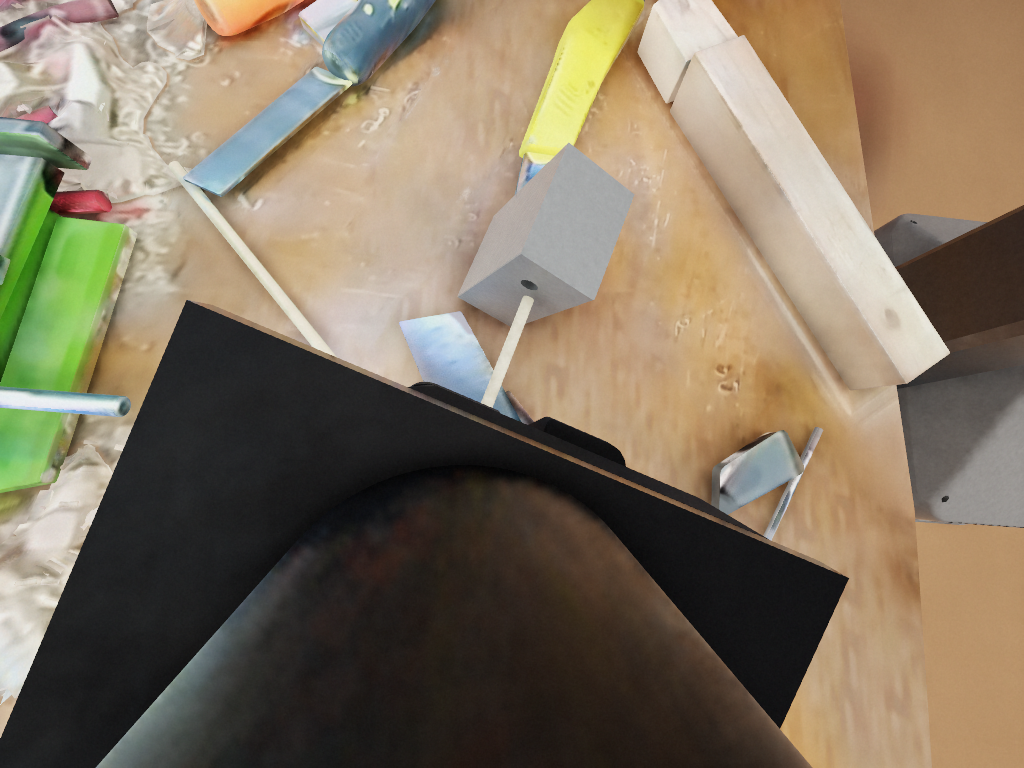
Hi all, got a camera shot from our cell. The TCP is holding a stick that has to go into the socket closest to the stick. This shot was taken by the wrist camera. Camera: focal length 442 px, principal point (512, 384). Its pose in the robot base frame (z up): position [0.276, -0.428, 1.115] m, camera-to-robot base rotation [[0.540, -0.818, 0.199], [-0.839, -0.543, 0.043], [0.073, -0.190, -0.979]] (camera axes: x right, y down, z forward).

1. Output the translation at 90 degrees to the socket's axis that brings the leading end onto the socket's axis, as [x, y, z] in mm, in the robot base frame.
[-0.3, 1.4, 7.1]
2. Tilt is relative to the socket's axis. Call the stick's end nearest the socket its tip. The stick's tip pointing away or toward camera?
away
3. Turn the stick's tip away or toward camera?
toward
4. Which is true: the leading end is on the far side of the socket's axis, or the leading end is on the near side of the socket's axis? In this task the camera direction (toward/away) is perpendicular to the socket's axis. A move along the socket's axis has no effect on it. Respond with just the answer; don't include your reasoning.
far side
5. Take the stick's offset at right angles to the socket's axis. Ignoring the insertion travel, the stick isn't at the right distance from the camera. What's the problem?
It's too far from the camera.
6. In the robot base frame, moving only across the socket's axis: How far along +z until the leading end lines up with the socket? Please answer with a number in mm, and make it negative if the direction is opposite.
7.1
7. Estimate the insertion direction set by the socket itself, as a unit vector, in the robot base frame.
[0.98, 0.19, 0.00]
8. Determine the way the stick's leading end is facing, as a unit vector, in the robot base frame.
[0.97, 0.21, -0.06]
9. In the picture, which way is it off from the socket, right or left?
right
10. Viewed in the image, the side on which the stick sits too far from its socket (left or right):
Right
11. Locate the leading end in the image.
(528, 299)
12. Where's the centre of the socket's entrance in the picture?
(529, 285)
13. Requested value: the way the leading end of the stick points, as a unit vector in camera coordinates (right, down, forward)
[0.34, -0.90, 0.26]
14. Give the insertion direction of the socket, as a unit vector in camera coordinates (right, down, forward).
[0.37, -0.91, 0.20]
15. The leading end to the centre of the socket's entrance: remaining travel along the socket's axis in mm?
2.5 mm
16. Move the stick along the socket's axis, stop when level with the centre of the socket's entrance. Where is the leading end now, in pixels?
(530, 293)
